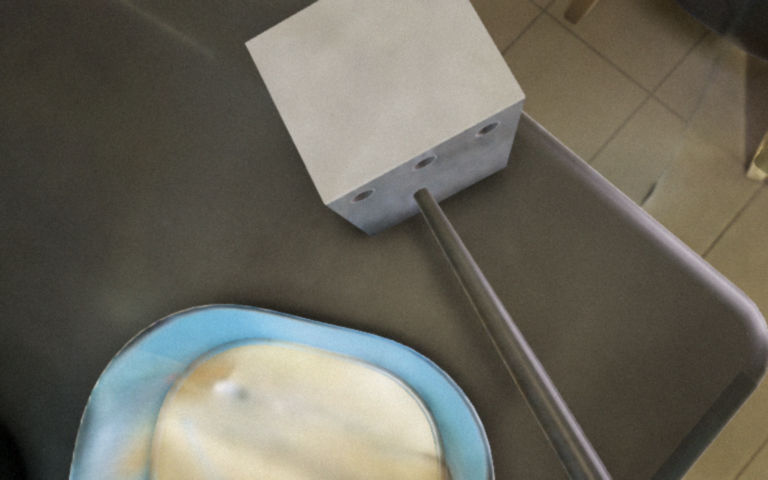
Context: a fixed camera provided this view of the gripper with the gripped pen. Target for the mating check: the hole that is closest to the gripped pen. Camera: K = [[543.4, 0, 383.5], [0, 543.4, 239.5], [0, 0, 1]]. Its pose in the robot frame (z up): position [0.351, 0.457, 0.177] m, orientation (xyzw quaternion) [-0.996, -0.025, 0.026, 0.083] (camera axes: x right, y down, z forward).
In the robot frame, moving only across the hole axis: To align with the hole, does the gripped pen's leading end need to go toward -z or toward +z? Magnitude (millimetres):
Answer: 2 mm -z
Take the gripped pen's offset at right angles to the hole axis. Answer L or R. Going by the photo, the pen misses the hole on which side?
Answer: L
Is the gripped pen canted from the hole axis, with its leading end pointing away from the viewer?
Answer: Yes
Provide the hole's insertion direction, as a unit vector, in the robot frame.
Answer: [-0.50, 0.87, 0.00]
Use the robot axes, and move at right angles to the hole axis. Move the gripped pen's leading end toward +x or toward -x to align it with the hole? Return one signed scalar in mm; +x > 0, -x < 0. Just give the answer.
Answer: 4
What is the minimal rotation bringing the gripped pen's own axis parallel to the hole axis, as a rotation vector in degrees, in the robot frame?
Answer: [9, 5, -1]
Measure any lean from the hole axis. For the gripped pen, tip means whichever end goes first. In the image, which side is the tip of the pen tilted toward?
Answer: Left
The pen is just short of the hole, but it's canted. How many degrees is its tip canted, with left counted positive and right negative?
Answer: +3°
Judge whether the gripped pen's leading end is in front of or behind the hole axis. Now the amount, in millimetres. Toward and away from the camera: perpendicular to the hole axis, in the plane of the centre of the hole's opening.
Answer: 3 mm in front
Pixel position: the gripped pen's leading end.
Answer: (418, 189)
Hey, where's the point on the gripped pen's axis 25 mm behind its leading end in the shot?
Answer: (474, 283)
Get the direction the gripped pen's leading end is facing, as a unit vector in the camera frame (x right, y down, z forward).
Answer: [-0.45, -0.82, 0.35]
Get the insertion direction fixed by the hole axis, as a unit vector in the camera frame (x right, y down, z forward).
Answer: [-0.45, -0.88, 0.17]
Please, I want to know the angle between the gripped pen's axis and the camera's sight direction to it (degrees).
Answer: 67
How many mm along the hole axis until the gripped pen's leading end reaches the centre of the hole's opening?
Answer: 6 mm
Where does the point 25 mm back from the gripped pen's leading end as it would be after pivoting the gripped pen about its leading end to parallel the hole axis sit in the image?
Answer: (470, 287)
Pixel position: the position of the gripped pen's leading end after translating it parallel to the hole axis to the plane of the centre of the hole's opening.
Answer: (407, 168)
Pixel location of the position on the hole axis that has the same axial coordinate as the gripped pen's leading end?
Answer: (435, 183)
